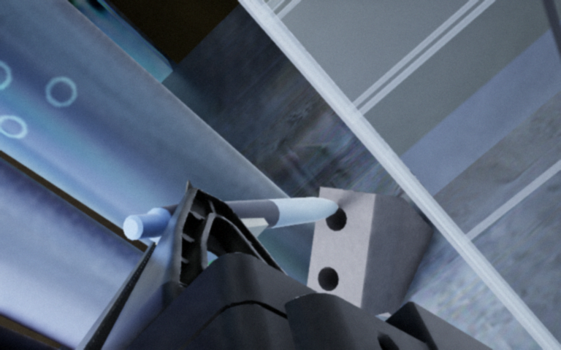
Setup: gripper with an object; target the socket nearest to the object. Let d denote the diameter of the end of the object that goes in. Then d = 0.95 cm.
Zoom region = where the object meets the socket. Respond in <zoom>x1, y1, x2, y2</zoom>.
<zoom>270, 160, 370, 260</zoom>
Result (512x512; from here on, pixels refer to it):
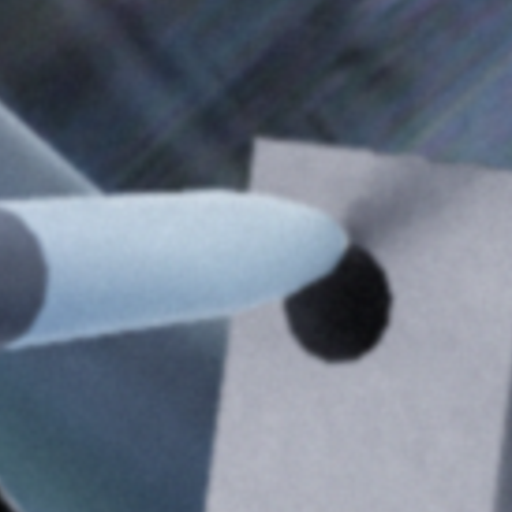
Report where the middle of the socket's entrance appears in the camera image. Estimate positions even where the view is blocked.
(337, 302)
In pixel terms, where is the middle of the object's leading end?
(335, 241)
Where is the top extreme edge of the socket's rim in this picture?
(341, 240)
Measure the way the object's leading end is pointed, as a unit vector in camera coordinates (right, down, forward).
[0.43, 0.02, 0.90]
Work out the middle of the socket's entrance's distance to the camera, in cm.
27.3 cm
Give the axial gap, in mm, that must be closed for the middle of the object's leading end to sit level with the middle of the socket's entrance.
1.0 mm
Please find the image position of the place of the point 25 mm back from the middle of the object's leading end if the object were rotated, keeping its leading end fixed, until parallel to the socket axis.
(189, 229)
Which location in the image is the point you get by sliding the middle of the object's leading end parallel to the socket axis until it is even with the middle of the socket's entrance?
(340, 241)
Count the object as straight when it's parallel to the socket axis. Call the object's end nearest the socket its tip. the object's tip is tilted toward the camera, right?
no
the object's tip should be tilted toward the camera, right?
yes
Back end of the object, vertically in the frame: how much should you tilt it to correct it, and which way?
4°, up
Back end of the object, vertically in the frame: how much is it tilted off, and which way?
4°, down
